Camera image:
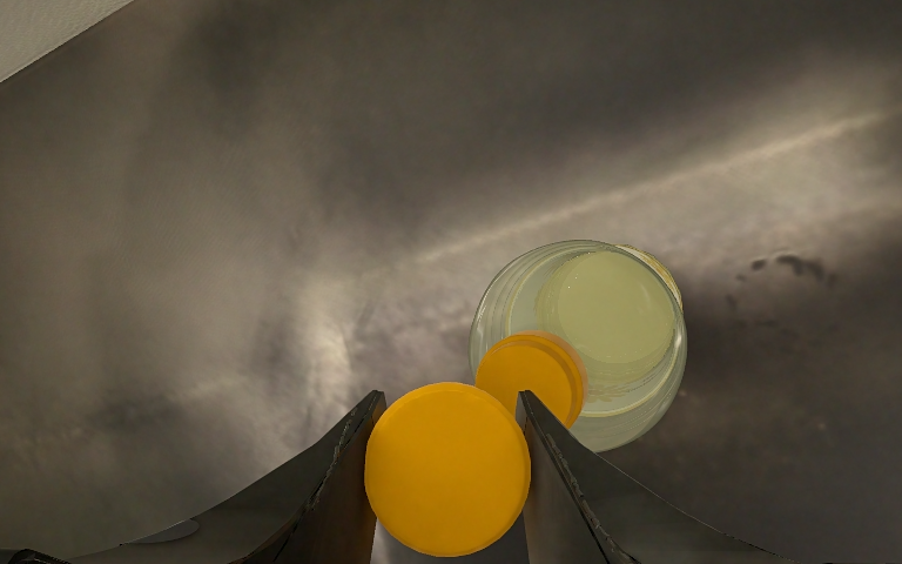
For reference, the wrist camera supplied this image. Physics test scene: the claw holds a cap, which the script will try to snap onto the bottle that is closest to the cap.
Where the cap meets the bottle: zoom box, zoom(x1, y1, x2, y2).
zoom(290, 270, 580, 560)
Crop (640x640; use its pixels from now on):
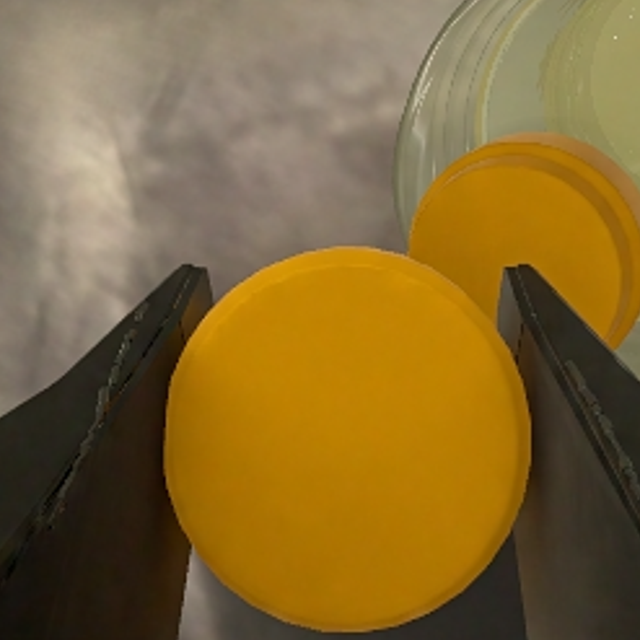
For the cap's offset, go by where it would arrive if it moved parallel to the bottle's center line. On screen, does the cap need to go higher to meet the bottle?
Yes
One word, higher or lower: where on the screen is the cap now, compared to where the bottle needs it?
lower
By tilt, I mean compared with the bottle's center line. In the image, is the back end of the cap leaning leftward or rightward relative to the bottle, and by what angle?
Rightward, 18.4°
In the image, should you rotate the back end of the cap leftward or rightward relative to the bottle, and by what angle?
Leftward, 18.4°
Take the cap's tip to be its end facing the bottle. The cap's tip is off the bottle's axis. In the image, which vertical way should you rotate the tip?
Up
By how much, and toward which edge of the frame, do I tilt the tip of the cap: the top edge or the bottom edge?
11.6° toward the top edge
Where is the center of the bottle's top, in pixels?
(510, 274)
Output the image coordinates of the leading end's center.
(350, 414)
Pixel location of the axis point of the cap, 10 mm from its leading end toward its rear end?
(347, 430)
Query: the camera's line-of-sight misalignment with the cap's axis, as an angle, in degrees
8.1
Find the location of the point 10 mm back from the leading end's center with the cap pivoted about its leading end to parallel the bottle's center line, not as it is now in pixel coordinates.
(312, 450)
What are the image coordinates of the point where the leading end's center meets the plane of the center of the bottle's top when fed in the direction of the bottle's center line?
(453, 320)
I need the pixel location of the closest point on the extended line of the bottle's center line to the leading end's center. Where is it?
(421, 358)
